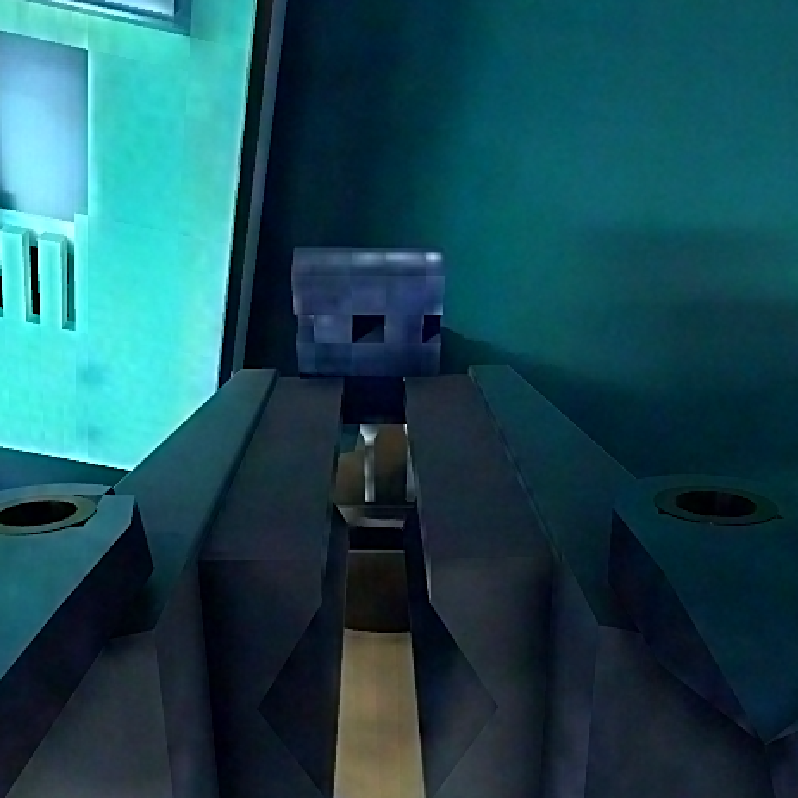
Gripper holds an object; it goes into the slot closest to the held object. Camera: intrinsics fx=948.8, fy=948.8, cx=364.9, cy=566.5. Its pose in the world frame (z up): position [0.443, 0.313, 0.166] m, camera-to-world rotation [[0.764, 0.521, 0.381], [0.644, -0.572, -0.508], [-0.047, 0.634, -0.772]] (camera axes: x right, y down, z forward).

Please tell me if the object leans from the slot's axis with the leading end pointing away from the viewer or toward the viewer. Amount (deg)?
Away, 12°

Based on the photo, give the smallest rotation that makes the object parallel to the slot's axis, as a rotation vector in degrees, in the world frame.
[-9, -8, 2]

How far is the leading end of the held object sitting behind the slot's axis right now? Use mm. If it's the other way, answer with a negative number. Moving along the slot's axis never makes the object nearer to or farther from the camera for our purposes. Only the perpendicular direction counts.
3.0

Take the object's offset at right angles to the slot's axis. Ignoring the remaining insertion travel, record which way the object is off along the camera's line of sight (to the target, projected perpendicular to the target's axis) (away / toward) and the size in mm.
Away, 3.0 mm

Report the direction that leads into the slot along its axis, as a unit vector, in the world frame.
[0.67, -0.74, 0.00]

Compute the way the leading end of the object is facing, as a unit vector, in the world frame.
[0.63, -0.75, -0.21]
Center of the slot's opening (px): (392, 528)
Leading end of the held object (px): (369, 499)
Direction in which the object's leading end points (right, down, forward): [0.01, 0.62, 0.78]
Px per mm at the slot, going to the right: 7.5
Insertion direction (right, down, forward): [0.04, 0.77, 0.63]
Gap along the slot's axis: 2.7 mm
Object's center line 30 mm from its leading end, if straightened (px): (361, 284)
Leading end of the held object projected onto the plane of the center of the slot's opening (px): (370, 515)
